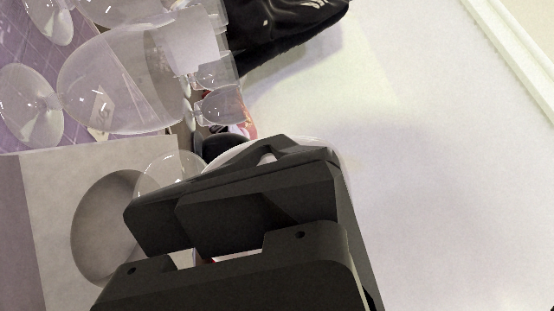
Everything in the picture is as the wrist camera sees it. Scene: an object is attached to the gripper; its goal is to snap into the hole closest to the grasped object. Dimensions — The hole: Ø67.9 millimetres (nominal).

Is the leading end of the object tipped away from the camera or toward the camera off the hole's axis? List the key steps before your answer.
If it were straight, the object would be seen about 46° from end-on
It's seen about 38° from end-on
Its rear end leans 46 - 38 = 8° toward the camera, so its leading end points away from the camera
=> away
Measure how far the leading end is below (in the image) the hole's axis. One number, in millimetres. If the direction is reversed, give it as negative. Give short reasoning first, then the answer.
Leading end at (178, 200), hole at (127, 227)
Gap along the axis ≈ 8.5 mm
Pushed straight in, it lands at (168, 200)
Its miss has a component of 30.2 px up in the image
Scale that way ≈ 1.64 px/mm
Offset = 30.2 / 1.64 = 18.4 mm
=> -18.4
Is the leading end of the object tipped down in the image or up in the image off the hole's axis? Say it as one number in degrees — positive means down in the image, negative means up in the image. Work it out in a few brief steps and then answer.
Leading end at (178, 200)
10 mm back along its center line: (188, 201)
If it were straight, that would be at (190, 201)
The difference has a component of 0.7 px down in the image
At about 1.59 px/mm, that's 0.7 / 1.59 = 0.4 mm
Its rear end leans asin(0.4 / 10) = 2° that way, so its leading end points up in the image
=> -2
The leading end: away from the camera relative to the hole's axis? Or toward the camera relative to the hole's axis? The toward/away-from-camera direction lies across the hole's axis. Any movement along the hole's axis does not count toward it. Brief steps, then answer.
Leading end at (178, 200), hole at (127, 227)
Gap along the axis ≈ 8.5 mm
Pushed straight in, it lands at (168, 200)
Its miss has a component of 37.6 px away from the camera
Scale that way ≈ 1.26 px/mm
Offset = 37.6 / 1.26 = 29.8 mm
=> away
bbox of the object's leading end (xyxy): [131, 149, 216, 252]
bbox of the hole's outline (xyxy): [70, 169, 170, 289]
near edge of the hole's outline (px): (71, 226)
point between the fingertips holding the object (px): (295, 200)
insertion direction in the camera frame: [-0.88, 0.03, 0.48]
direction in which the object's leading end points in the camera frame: [-0.80, 0.01, 0.60]
